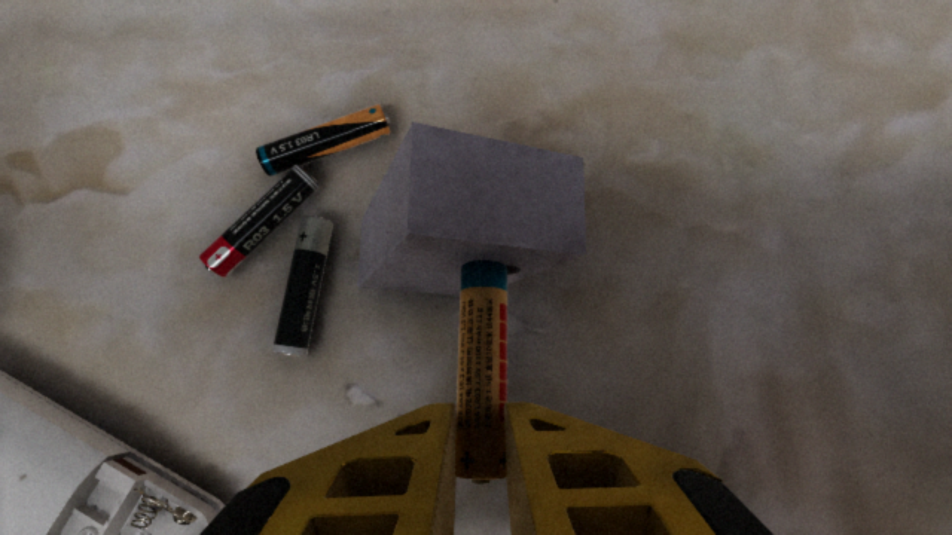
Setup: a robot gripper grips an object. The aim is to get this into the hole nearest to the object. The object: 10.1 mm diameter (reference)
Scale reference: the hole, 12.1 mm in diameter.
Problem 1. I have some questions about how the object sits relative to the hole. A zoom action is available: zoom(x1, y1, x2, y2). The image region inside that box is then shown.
zoom(350, 160, 580, 390)
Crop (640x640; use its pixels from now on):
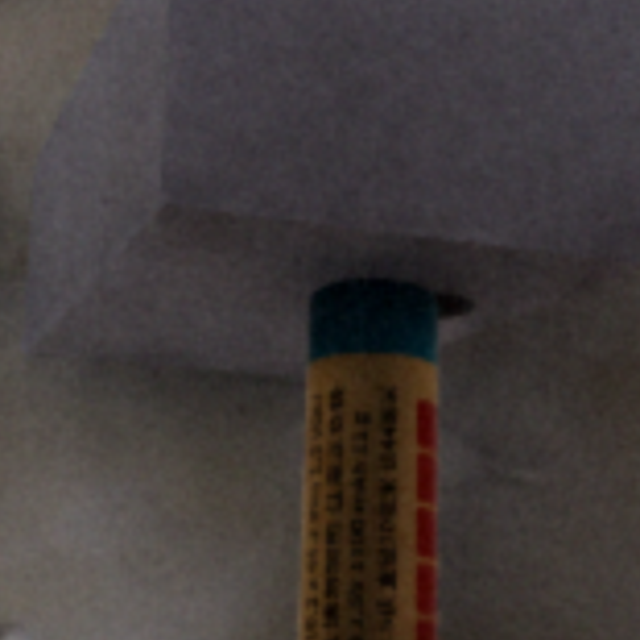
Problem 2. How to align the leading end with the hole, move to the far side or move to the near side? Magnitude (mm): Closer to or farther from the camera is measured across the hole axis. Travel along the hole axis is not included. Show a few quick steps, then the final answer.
Leading end at (374, 291), hole at (403, 306)
Gap along the axis ≈ 0.8 mm
Pushed straight in, it lands at (374, 281)
Its miss has a component of 24.4 px to the near side
Scale that way ≈ 2.71 px/mm
Offset = 24.4 / 2.71 = 9.0 mm
=> 9.0 mm to the far side
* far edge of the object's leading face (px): (374, 311)
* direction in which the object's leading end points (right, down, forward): [0.02, -0.95, 0.30]
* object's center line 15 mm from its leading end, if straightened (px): (370, 486)
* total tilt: 5°
